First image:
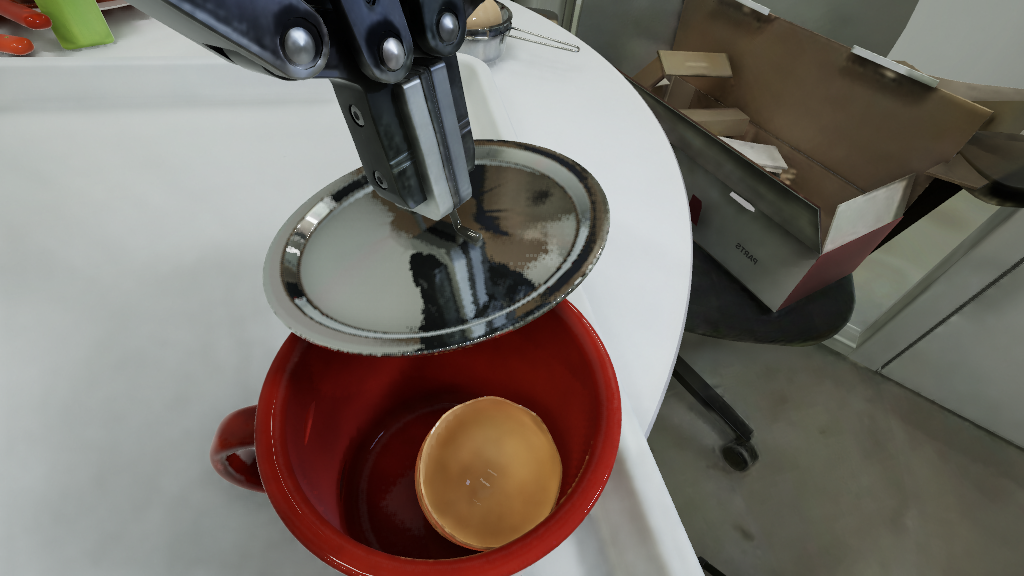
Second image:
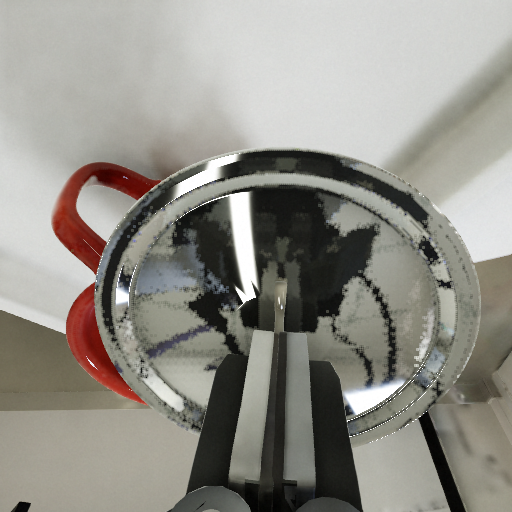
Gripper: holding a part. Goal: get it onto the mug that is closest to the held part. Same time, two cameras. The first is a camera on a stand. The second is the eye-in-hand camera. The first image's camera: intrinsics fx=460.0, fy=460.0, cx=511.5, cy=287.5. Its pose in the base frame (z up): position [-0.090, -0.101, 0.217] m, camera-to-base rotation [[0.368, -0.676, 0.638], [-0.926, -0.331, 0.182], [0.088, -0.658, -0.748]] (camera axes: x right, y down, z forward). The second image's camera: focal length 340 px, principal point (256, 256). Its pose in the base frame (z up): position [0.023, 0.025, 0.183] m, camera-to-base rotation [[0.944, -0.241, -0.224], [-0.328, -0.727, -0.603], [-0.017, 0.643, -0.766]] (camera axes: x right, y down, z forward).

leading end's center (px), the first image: (440, 231)
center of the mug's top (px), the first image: (448, 380)
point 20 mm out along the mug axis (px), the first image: (446, 336)
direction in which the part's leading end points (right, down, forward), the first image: [0.12, 0.72, 0.68]
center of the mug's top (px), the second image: (195, 358)
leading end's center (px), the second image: (278, 330)
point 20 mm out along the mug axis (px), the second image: (185, 411)
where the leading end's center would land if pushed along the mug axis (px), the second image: (276, 298)
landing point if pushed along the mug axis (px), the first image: (441, 259)
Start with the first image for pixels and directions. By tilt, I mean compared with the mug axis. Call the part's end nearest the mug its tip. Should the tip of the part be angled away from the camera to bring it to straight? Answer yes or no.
yes
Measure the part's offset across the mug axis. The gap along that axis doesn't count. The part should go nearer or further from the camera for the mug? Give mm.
Nearer, 44 mm.
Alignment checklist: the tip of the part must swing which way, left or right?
left
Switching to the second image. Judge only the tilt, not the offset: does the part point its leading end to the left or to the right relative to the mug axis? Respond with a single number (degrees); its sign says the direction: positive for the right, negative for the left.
+5
